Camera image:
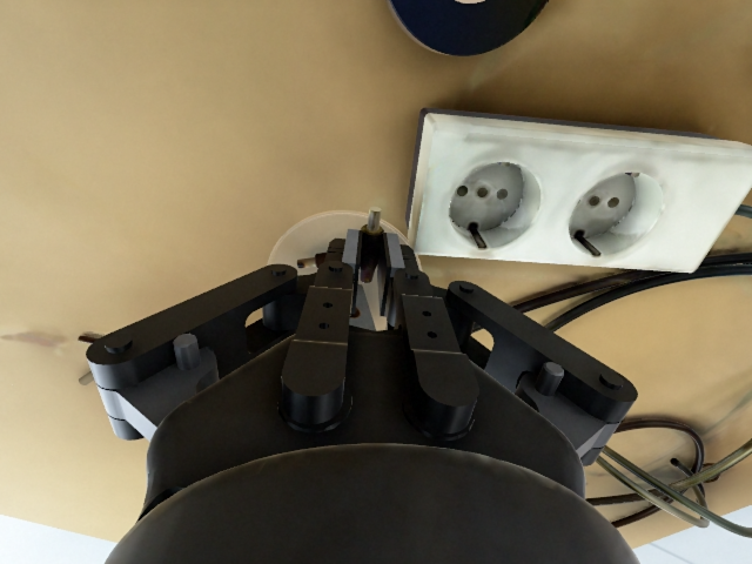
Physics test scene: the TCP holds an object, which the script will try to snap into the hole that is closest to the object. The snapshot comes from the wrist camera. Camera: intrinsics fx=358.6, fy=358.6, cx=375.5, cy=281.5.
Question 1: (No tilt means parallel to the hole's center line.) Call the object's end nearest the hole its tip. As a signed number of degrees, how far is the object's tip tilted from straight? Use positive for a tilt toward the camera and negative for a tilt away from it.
-6°
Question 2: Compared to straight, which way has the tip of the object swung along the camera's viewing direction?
Away from the camera
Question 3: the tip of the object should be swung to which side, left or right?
left
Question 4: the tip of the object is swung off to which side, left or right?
right
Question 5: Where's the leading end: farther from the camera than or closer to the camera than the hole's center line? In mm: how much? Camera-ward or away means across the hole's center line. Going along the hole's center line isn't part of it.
closer, 7.0 mm
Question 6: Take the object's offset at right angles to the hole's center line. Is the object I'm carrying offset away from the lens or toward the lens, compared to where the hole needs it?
It's offset toward the lens.
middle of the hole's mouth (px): (350,310)
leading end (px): (366,280)
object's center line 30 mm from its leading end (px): (373,225)
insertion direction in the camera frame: [-0.37, 0.78, 0.50]
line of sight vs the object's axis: 55 deg
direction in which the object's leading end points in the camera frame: [-0.12, 0.81, 0.58]
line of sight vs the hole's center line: 54 deg
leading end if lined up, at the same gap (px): (367,273)
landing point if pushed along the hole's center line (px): (348,318)
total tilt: 15 deg
